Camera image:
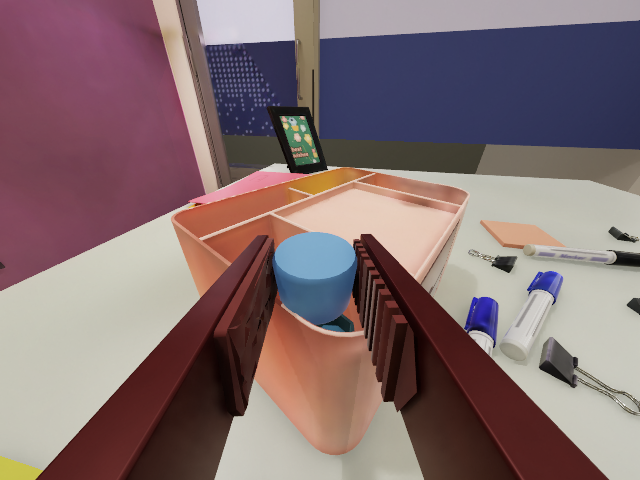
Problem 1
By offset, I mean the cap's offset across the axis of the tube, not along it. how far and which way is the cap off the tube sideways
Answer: 7.1 mm left
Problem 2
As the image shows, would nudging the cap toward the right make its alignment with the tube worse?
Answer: No
